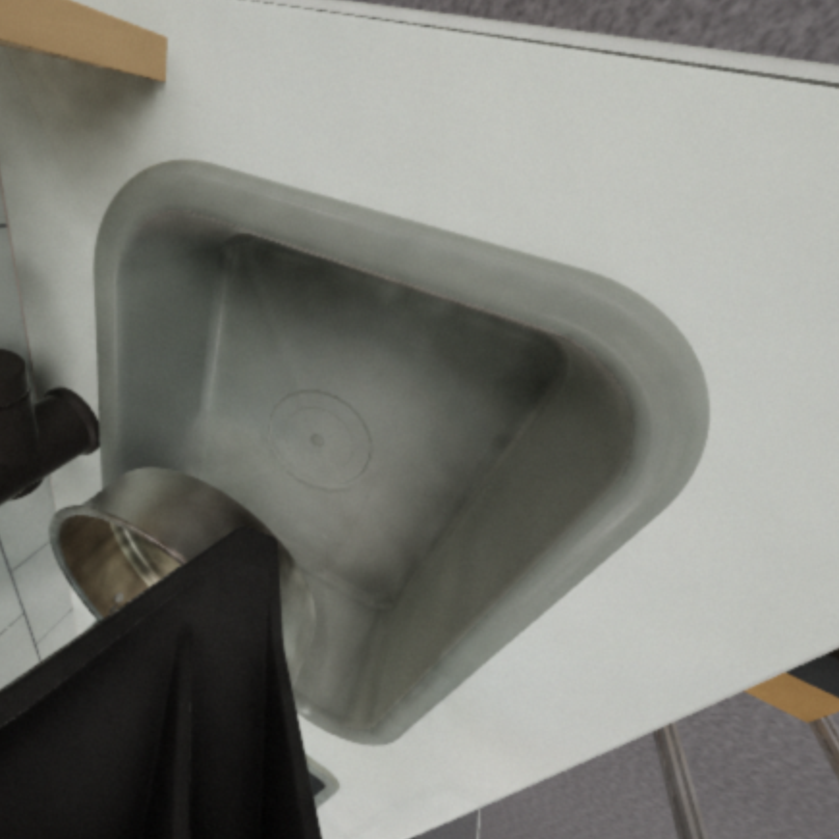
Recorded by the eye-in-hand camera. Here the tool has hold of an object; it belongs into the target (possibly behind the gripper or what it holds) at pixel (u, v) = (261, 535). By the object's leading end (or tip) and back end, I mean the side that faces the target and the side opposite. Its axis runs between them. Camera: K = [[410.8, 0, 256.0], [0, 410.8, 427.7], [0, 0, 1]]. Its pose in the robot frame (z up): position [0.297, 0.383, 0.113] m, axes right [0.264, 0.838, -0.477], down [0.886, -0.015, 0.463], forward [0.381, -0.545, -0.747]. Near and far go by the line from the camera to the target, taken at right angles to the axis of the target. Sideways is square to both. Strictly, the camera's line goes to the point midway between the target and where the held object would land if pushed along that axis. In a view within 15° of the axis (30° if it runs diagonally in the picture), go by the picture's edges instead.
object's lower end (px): [209, 559]
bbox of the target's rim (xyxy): [101, 177, 736, 748]
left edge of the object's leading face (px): [123, 489]
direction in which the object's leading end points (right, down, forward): [0.50, -0.51, 0.70]
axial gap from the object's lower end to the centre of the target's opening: 23.6 mm
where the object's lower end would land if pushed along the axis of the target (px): [241, 520]

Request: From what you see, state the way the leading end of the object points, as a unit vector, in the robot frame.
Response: [-0.05, 0.04, -1.00]

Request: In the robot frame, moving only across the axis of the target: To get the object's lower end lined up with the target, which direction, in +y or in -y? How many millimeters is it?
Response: 7.9 mm +y

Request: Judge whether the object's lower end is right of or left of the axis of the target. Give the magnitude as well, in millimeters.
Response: 10.6 mm left

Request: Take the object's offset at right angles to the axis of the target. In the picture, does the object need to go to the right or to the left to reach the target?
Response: It needs to go to the right.

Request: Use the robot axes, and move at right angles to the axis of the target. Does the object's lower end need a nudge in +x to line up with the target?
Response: yes

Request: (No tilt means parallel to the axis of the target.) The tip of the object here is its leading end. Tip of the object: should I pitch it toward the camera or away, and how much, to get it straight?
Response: Away, 4°

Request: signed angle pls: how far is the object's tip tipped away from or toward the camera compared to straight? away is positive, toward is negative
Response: -4°

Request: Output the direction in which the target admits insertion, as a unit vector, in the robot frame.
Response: [0.00, 0.00, -1.00]
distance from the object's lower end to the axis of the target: 10.6 mm
